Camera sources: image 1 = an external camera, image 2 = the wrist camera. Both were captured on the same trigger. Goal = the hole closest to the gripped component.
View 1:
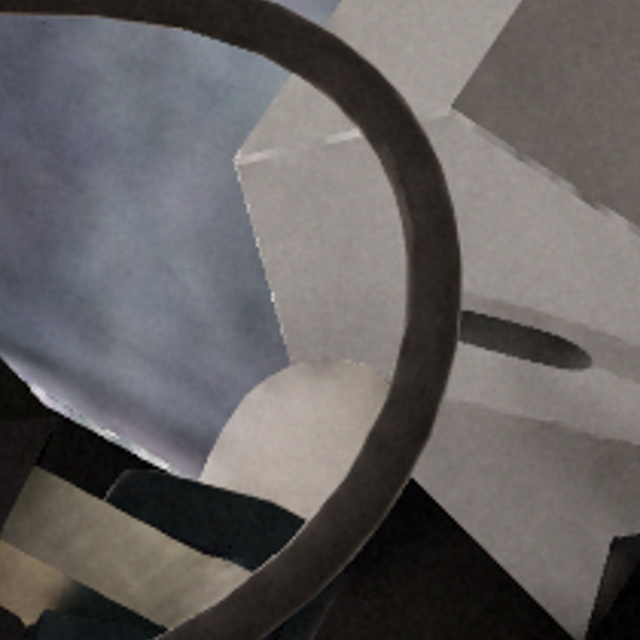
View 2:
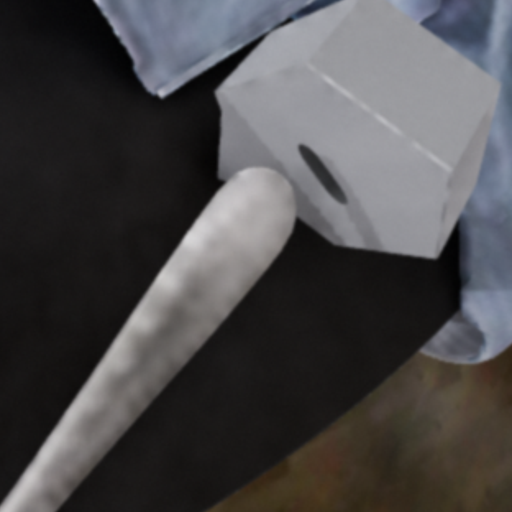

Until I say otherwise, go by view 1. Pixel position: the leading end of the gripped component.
(354, 364)

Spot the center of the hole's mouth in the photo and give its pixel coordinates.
(504, 337)

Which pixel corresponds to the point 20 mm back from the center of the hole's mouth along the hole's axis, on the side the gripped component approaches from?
(419, 466)

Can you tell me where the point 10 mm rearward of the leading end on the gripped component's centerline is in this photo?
(317, 436)

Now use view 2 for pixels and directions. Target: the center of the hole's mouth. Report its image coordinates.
(323, 175)

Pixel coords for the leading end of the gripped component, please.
(284, 178)

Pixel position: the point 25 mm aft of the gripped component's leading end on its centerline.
(215, 267)

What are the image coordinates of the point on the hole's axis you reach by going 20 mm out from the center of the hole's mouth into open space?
(281, 235)

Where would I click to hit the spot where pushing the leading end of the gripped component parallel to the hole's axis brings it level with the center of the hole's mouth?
(312, 141)

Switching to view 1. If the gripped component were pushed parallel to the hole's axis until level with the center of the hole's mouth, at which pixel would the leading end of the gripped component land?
(406, 284)

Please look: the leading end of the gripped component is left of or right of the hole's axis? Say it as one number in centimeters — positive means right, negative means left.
-1.20

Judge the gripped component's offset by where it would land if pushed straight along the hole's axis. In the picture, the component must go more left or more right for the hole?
More right

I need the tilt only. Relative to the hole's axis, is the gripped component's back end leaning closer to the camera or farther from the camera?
Farther
